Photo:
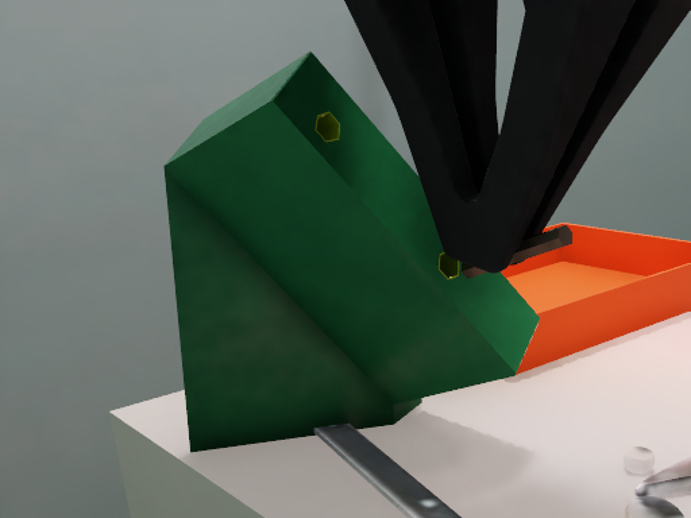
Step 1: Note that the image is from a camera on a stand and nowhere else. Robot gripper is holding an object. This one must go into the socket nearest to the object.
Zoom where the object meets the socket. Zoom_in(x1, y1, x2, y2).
zoom_in(390, 200, 600, 410)
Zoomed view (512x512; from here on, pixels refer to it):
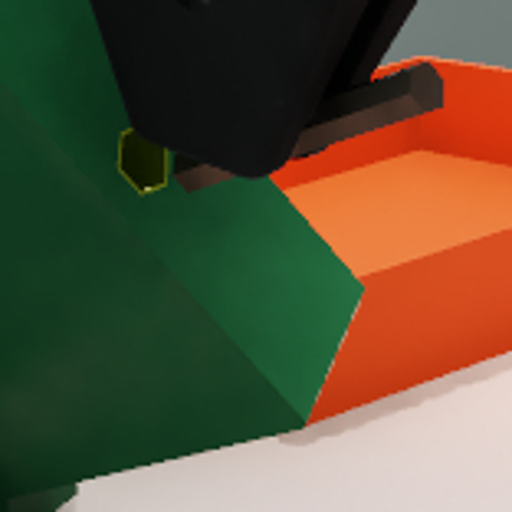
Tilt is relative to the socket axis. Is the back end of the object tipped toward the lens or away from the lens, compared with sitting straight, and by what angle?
Toward the lens, 2°
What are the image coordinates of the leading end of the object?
[189, 169]
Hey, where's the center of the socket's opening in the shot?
[144, 159]
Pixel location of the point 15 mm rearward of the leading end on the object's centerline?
[316, 126]
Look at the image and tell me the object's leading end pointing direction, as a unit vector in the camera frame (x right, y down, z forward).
[-0.62, 0.25, 0.74]
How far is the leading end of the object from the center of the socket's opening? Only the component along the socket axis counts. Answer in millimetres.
4.7 mm
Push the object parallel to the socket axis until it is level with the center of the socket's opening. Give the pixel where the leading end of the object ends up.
[151, 183]
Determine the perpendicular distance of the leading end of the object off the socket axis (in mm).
2.2
